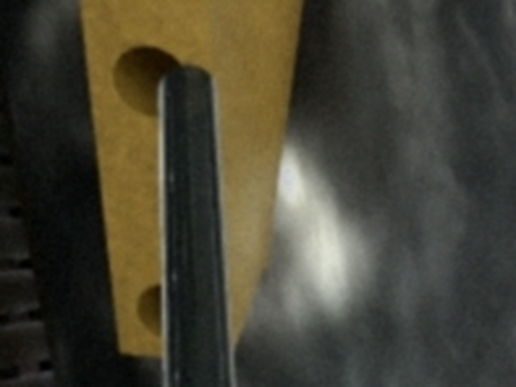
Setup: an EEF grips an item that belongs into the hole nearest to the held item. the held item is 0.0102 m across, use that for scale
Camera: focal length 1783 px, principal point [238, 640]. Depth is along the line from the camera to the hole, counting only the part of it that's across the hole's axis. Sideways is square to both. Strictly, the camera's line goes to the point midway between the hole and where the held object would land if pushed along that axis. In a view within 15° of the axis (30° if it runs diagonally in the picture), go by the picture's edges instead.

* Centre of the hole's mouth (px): [151, 81]
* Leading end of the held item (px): [187, 90]
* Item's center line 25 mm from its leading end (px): [191, 168]
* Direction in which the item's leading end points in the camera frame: [-0.04, -0.73, 0.68]
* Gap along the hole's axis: 2.6 mm
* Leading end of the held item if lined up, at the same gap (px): [147, 89]
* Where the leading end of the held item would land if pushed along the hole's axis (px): [191, 82]
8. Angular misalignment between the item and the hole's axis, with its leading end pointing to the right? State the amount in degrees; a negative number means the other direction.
-12.8
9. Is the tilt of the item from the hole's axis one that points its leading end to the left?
Yes
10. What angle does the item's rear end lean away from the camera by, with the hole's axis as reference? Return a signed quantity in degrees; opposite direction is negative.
-7.2
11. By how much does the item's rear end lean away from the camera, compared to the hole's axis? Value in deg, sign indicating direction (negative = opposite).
-7.2
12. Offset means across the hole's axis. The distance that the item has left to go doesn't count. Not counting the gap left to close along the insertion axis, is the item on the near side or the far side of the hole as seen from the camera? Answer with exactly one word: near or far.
near
